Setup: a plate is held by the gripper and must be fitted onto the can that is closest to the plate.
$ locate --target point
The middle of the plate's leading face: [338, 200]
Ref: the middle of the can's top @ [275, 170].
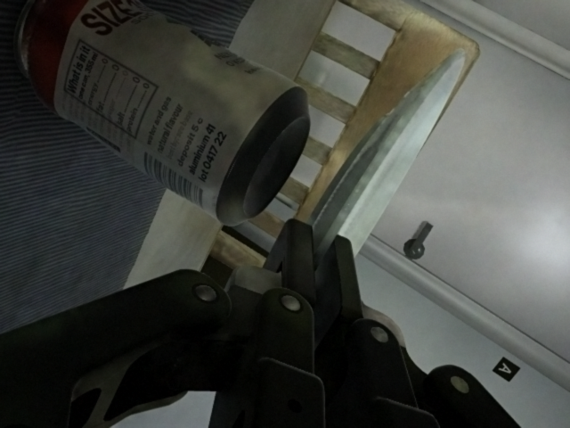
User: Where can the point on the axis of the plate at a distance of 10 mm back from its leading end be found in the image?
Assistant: [359, 214]
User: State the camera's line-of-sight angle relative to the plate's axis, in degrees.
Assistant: 82
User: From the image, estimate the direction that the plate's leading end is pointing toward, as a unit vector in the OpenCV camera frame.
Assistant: [-0.82, -0.53, 0.20]
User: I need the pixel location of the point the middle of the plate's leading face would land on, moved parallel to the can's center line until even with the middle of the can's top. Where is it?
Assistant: [275, 160]
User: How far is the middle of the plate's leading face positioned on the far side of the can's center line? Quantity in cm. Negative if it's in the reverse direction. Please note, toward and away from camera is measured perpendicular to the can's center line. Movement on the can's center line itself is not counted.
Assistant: -0.83
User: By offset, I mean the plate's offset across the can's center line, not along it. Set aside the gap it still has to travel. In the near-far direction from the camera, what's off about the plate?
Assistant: It's too near the camera.
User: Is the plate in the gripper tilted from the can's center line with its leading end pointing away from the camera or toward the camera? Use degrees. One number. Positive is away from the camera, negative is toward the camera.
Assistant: 0
